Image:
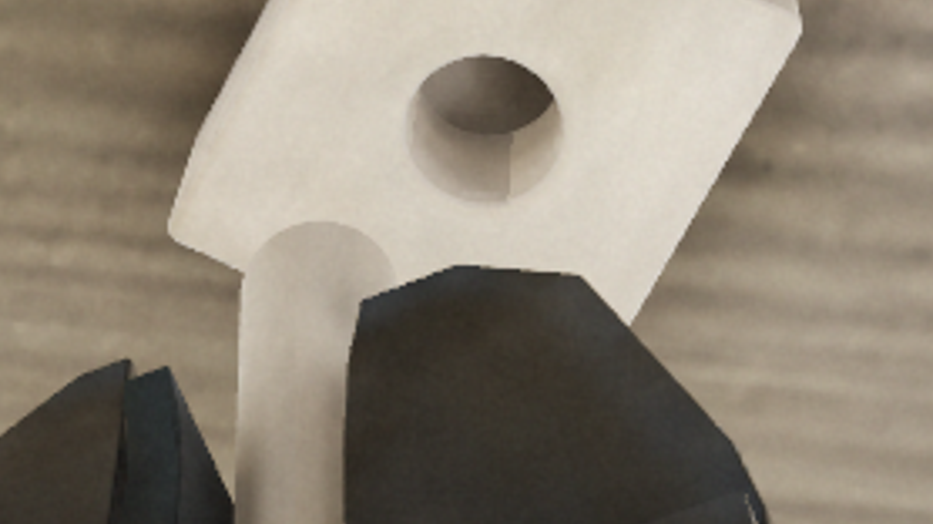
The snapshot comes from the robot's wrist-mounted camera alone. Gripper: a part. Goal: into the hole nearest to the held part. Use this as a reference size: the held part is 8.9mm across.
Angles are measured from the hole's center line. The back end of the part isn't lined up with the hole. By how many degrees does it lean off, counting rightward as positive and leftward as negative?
+5°

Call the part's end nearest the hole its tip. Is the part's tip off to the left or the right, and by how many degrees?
The left, 5°

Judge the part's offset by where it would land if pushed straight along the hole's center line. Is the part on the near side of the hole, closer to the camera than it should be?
No

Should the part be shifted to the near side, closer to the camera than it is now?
Yes

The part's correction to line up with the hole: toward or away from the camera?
Toward

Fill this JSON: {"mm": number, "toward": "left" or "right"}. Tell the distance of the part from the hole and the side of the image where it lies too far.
{"mm": 8.2, "toward": "left"}

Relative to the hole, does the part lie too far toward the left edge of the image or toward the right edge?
It lies too far toward the left edge.
